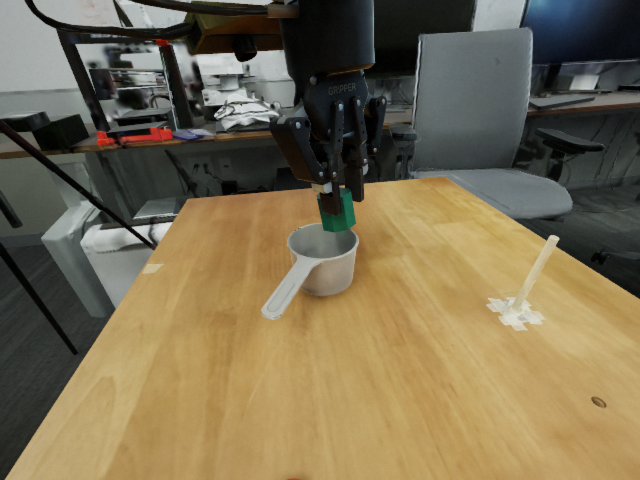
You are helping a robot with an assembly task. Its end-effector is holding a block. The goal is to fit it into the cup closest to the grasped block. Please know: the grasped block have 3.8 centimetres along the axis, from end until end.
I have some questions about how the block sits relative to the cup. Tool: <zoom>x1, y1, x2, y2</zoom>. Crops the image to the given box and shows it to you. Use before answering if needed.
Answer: <zoom>270, 130, 440, 300</zoom>
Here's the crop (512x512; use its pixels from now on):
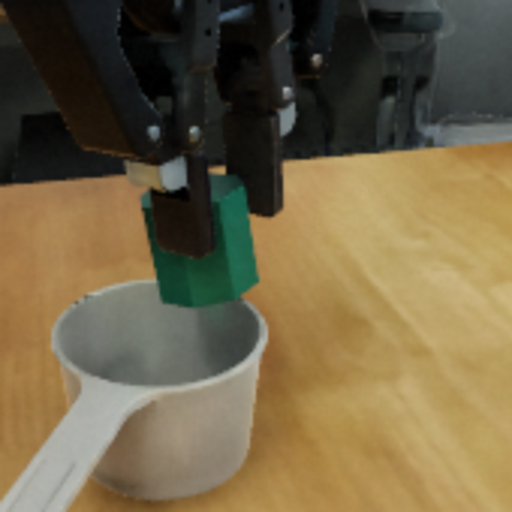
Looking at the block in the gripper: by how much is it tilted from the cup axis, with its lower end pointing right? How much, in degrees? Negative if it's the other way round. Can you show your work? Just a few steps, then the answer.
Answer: Lower end at (208, 285)
10 mm back along its center line: (203, 261)
If it were straight, that would be at (208, 261)
The difference has a component of 4.2 px left
At about 2.66 px/mm, that's 4.2 / 2.66 = 1.6 mm
Its tail end leans asin(1.6 / 10) = 9° that way, so its lower end points right
Final answer: 9
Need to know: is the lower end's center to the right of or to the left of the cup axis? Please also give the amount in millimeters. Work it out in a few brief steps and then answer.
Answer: Lower end at (208, 285), cup at (158, 328)
Gap along the axis ≈ 22.2 mm
Pushed straight in, it lands at (208, 334)
Its miss has a component of 49.5 px right
Scale that way ≈ 2.51 px/mm
Offset = 49.5 / 2.51 = 19.7 mm
Final answer: 19.7 mm right
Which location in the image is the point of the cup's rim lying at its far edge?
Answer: (159, 281)
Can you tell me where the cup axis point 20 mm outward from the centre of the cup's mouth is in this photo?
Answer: (156, 284)
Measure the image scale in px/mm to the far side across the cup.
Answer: 1.3
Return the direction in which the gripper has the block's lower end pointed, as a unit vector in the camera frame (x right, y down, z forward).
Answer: [0.19, 0.88, 0.43]
